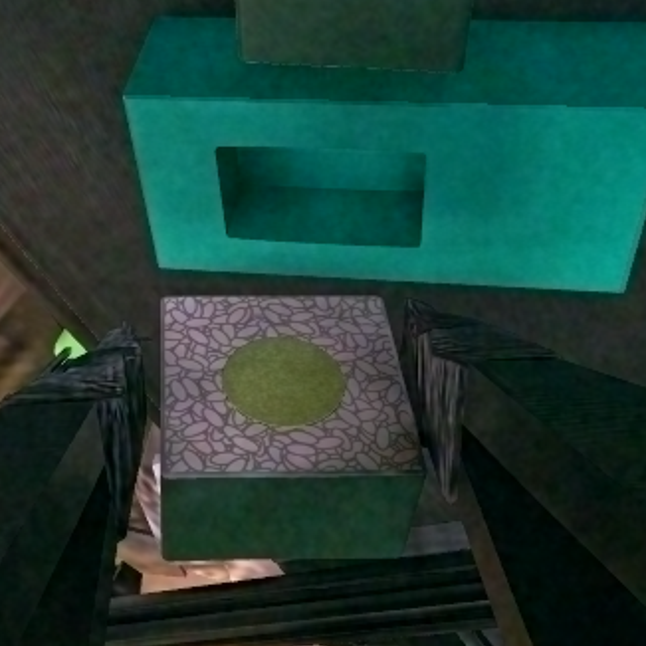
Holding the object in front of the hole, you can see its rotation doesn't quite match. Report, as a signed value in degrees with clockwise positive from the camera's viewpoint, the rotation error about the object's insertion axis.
+7.7 degrees
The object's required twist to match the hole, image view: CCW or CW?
CCW
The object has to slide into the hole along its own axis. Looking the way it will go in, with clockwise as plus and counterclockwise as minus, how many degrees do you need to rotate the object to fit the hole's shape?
-7.7°
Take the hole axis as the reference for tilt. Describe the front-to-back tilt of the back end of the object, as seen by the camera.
Leaning toward the camera
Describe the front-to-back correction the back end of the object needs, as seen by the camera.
Leaning away from the camera
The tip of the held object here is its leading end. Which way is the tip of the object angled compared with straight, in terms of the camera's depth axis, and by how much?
Away from the camera, 5.2°
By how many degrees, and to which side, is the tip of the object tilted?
12.1° to the left
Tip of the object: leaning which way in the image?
Left
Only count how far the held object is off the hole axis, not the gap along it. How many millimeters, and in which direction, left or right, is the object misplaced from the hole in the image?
4.8 mm, left
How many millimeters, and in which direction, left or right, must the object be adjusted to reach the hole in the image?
4.8 mm, right
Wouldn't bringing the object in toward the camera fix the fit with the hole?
Yes
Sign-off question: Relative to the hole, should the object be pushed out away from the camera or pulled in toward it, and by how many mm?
In toward the camera, 3.1 mm
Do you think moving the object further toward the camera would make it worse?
No
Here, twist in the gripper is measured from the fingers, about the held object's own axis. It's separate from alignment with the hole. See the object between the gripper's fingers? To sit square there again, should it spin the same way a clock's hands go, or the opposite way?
It should spin the opposite way to a clock's hands, by 5.3°.
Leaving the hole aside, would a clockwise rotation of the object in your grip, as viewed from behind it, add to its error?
Yes
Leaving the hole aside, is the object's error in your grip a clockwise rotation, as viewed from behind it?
Yes
